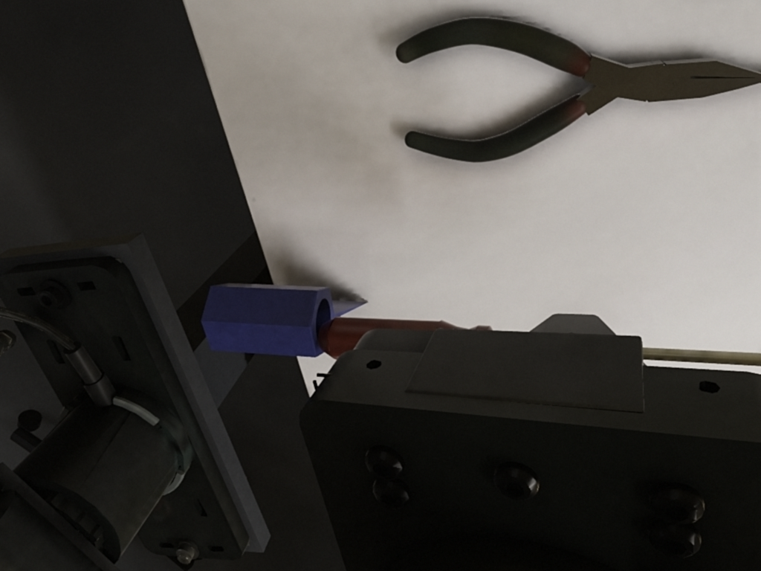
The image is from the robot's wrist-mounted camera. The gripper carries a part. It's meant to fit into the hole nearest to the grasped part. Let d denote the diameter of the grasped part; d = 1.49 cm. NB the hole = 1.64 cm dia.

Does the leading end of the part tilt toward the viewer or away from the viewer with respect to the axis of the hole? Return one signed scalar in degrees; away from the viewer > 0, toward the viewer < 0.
11
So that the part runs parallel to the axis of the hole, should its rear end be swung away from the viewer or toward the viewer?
Away
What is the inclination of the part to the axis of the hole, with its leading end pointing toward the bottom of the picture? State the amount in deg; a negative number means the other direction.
1
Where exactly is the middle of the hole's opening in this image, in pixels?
(323, 321)
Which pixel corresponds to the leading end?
(322, 336)
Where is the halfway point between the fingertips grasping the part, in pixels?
(578, 329)
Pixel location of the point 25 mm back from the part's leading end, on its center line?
(388, 340)
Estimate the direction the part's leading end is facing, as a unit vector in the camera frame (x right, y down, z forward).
[-0.92, -0.01, 0.40]
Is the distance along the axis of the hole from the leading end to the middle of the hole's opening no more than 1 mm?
Yes
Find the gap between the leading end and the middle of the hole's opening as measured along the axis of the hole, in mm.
1.0 mm
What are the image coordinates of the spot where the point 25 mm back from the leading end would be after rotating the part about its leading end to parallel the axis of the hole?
(392, 341)
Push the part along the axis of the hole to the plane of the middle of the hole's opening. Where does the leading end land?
(320, 336)
